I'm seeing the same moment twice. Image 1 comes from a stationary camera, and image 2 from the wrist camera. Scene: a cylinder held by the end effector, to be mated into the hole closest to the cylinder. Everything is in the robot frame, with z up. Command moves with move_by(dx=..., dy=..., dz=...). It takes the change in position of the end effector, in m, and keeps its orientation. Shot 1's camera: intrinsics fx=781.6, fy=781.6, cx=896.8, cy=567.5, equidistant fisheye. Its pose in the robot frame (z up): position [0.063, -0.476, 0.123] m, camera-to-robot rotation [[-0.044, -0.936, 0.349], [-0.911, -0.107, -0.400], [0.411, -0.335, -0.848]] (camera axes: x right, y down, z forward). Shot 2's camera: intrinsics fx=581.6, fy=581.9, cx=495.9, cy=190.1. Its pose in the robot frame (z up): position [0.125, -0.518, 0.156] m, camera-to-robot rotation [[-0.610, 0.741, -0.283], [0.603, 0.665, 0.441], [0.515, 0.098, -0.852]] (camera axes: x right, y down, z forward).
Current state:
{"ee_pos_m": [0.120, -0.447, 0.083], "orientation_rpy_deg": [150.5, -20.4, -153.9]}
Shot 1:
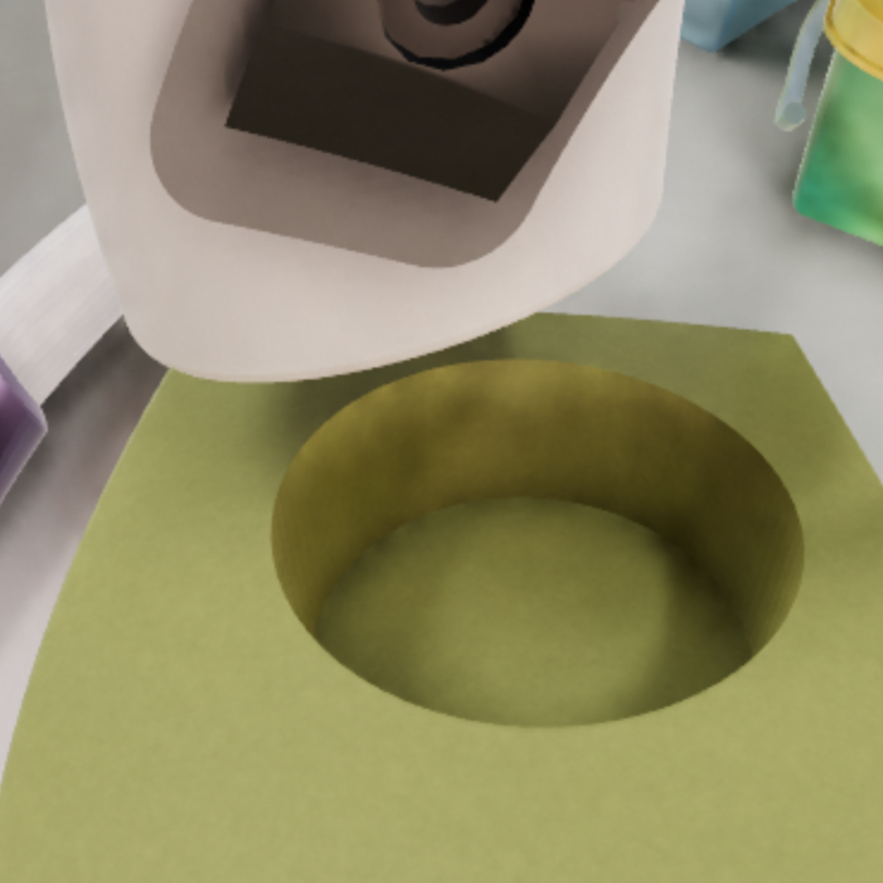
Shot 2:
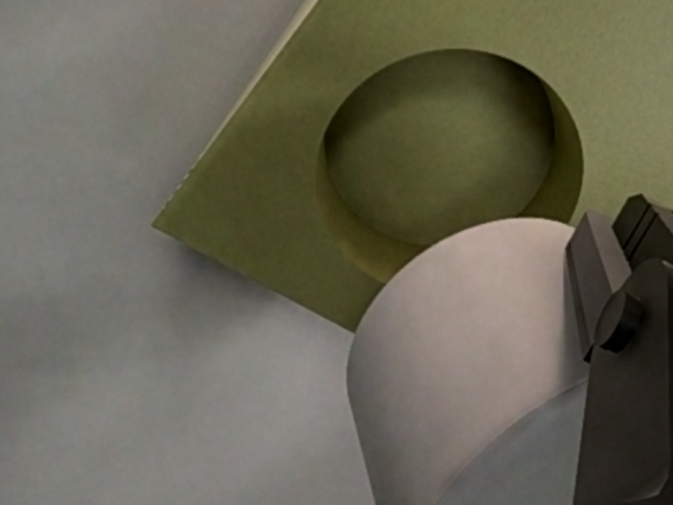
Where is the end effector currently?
[0.120, -0.447, 0.083]
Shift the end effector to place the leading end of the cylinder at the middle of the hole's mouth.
move_by(dx=-0.020, dy=-0.020, dz=-0.016)
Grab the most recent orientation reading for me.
[150.5, -20.4, -153.9]
